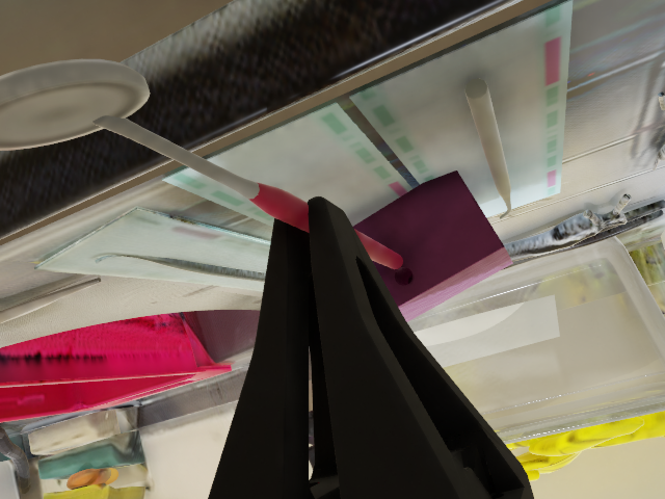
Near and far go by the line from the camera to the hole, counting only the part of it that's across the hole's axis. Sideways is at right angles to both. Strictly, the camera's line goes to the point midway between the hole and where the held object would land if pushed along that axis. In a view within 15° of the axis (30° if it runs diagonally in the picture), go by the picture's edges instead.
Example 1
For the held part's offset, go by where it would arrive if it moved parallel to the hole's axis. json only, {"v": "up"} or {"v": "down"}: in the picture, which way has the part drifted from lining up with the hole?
{"v": "up"}
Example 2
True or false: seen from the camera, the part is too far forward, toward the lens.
False
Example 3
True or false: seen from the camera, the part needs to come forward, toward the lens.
True
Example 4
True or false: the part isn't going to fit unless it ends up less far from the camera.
True
